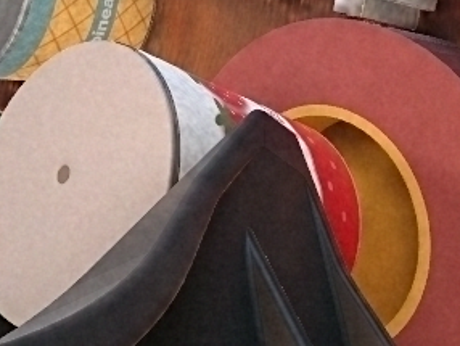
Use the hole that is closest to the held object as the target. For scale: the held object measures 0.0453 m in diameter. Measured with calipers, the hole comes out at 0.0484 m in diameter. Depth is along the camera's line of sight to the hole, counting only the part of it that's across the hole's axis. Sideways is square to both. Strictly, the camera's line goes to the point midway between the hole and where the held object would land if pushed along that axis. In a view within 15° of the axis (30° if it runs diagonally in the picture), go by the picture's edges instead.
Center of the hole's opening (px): (318, 224)
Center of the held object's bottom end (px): (269, 223)
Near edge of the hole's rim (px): (414, 207)
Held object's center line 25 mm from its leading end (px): (201, 207)
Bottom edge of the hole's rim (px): (343, 343)
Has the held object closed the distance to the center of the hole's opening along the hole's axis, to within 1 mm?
No
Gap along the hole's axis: 11.0 mm
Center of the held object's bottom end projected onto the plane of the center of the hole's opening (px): (298, 218)
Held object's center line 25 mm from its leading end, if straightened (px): (192, 236)
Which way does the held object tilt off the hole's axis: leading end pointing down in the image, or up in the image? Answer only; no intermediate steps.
Down
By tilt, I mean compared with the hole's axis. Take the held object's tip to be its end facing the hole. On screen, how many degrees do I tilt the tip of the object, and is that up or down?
12°, up
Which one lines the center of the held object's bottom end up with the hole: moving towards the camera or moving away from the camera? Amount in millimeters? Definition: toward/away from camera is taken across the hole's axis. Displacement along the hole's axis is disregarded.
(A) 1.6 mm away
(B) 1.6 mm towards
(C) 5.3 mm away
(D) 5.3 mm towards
D
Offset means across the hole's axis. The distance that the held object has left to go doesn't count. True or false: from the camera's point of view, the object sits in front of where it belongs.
False
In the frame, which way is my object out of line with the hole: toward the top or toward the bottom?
top
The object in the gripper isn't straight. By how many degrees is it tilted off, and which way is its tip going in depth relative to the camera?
7°, tip away from the camera
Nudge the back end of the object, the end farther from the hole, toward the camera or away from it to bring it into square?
Away from it
